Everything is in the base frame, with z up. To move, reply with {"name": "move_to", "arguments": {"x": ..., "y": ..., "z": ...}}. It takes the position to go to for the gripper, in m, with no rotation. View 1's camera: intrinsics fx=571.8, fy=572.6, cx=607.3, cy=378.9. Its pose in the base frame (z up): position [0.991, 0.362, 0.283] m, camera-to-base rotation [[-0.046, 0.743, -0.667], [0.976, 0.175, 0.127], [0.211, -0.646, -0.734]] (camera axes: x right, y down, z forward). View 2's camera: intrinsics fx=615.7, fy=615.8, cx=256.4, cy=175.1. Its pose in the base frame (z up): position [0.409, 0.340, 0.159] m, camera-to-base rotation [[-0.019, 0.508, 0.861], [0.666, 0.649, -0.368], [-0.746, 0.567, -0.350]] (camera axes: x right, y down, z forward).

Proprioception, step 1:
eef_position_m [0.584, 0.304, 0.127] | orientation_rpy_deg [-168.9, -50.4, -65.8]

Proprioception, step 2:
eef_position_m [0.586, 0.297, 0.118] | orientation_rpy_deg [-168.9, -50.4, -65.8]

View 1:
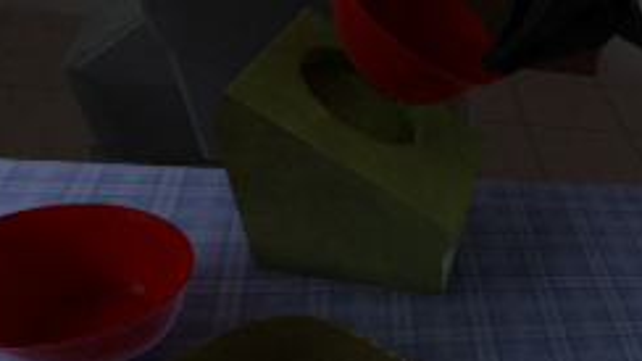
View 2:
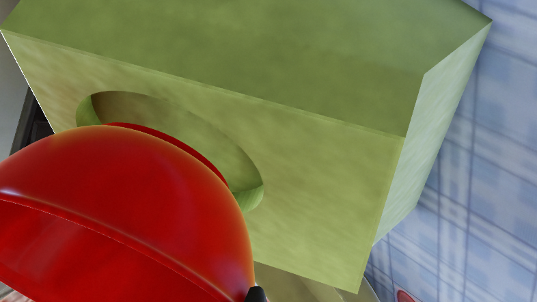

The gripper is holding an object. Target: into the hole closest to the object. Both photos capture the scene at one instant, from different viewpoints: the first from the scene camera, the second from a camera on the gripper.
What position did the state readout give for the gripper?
[0.586, 0.297, 0.118]
